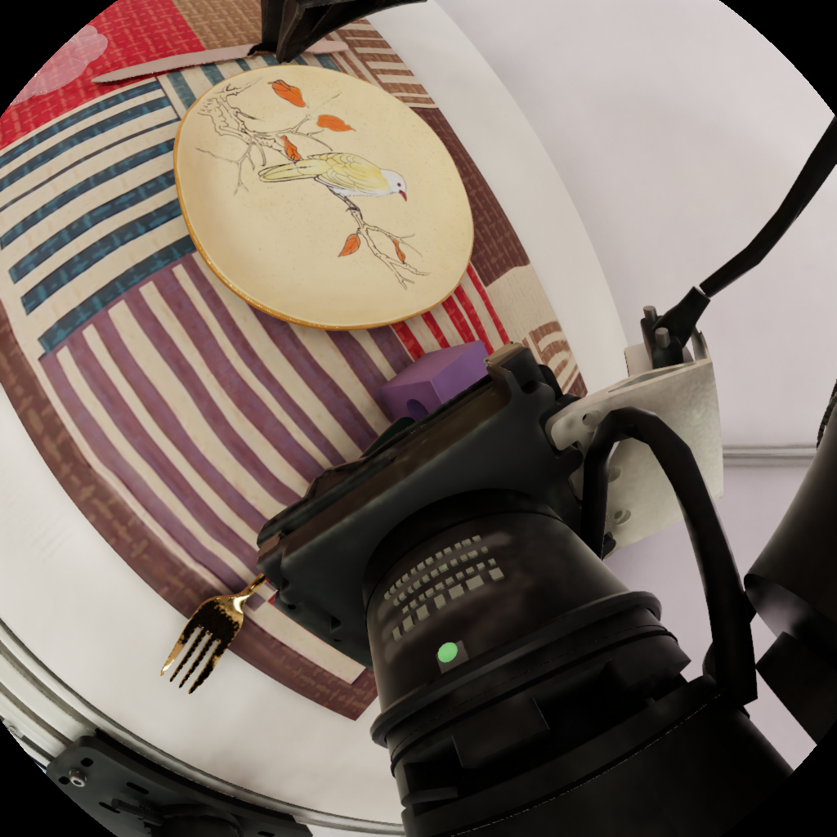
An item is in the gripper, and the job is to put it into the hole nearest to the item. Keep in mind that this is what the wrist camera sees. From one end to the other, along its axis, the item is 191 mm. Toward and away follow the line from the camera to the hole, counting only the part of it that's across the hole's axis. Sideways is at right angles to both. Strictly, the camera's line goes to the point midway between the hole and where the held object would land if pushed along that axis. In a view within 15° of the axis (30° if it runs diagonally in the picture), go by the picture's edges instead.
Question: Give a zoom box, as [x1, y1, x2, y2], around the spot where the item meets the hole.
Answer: [360, 370, 460, 470]
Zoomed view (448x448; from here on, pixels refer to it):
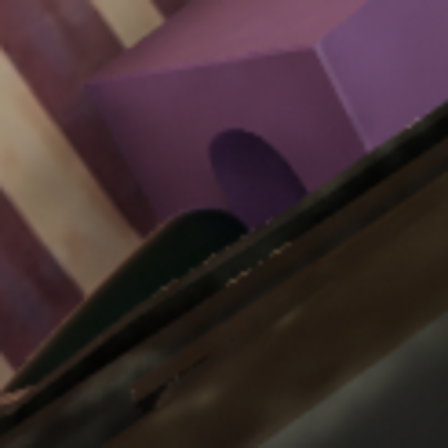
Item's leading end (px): [241, 227]
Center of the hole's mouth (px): [269, 201]
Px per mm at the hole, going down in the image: 8.1
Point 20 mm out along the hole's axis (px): [160, 296]
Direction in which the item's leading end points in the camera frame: [0.61, -0.64, 0.46]
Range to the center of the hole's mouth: 19.7 cm
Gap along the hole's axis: 1.6 mm
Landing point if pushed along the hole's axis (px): [249, 220]
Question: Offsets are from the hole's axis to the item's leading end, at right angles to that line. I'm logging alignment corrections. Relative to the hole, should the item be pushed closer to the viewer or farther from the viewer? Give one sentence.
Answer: It should be pushed closer to the viewer.
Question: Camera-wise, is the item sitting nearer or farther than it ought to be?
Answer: farther
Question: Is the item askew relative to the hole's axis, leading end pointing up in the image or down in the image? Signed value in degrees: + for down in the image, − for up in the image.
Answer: -5
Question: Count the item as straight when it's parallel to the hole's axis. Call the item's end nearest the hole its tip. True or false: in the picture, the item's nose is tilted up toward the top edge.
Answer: True
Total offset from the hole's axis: 6.7 mm
